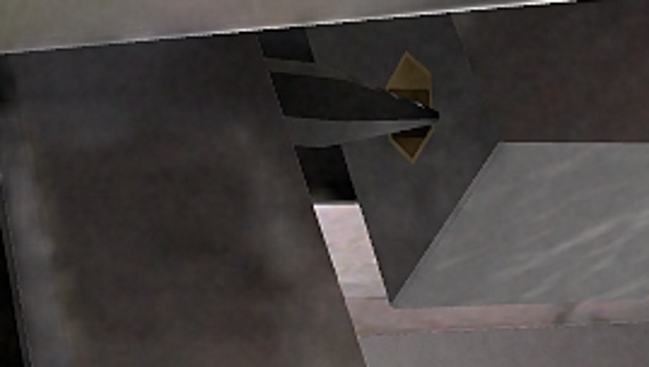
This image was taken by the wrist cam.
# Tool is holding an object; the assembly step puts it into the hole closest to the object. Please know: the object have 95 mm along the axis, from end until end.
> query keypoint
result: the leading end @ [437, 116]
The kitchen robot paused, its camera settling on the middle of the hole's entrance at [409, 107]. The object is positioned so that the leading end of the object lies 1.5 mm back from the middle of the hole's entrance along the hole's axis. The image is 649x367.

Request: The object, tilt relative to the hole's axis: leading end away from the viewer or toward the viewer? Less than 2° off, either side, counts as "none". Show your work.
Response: Leading end at [437, 116]
10 mm back along its center line: [356, 108]
If it were straight, that would be at [344, 115]
The difference has a component of 9.2 px toward the viewer
At about 4.47 px/mm, that's 9.2 / 4.47 = 2.1 mm
Its back end leans asin(2.1 / 10) = 12° that way, so its leading end points away from the viewer
Answer: Away

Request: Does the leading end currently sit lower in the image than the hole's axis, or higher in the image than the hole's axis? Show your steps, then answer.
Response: Leading end at [437, 116], hole at [409, 107]
Gap along the axis ≈ 1.5 mm
Pushed straight in, it lands at [451, 117]
Its miss has a component of 8.9 px toward the bottom of the picture
Scale that way ≈ 9.98 px/mm
Offset = 8.9 / 9.98 = 0.9 mm
Answer: Lower

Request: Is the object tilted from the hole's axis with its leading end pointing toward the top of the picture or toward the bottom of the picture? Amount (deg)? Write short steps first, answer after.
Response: Leading end at [437, 116]
10 mm back along its center line: [356, 108]
If it were straight, that would be at [344, 115]
The difference has a component of 6.7 px toward the top of the picture
At about 10.62 px/mm, that's 6.7 / 10.62 = 0.6 mm
Its back end leans asin(0.6 / 10) = 3° that way, so its leading end points toward the bottom of the picture
Answer: 3° down

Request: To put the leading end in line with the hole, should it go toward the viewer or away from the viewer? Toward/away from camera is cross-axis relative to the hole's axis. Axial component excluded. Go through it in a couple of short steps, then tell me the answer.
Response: Leading end at [437, 116], hole at [409, 107]
Gap along the axis ≈ 1.5 mm
Pushed straight in, it lands at [451, 117]
Its miss has a component of 42.4 px toward the viewer
Scale that way ≈ 4.65 px/mm
Offset = 42.4 / 4.65 = 9.1 mm
Answer: Away

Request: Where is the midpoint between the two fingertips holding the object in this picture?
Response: [74, 74]

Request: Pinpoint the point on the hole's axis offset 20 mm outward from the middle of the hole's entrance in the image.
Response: [227, 104]

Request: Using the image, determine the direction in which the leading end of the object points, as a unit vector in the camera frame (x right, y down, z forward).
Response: [0.80, 0.11, 0.59]

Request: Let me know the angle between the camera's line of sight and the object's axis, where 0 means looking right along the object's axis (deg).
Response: 50

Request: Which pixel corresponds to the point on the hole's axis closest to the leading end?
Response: [396, 107]
